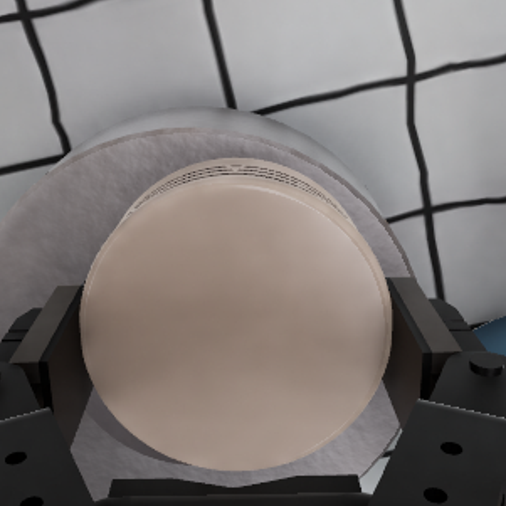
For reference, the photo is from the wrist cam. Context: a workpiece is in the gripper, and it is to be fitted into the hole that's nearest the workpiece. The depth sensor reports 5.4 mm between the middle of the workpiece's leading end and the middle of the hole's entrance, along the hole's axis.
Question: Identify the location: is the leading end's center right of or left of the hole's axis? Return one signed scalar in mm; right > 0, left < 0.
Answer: 8.4
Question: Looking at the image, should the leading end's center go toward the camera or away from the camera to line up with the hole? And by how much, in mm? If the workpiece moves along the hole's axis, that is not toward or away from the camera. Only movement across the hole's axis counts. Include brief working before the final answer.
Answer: Leading end at (236, 290), hole at (195, 354)
Gap along the axis ≈ 5.4 mm
Pushed straight in, it lands at (236, 281)
Its miss has a component of 76.8 px toward the camera
Scale that way ≈ 3.63 px/mm
Offset = 76.8 / 3.63 = 21.2 mm
Final answer: away, 21.2 mm
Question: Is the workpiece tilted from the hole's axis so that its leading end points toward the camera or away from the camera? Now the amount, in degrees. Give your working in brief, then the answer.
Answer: If it were straight, the workpiece would be seen about 24° from end-on
It's seen about 19° from end-on
Its back end leans 24 - 19 = 5° toward the camera, so its leading end points away from the camera
Final answer: away, 5°
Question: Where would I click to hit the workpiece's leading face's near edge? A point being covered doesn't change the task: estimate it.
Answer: (249, 158)
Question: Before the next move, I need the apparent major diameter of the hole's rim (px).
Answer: 265 px
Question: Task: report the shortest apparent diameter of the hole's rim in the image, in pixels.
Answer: 235 px
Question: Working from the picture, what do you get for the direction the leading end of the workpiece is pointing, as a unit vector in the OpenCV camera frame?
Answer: [0.01, -0.25, 0.97]
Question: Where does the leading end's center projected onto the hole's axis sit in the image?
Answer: (193, 365)
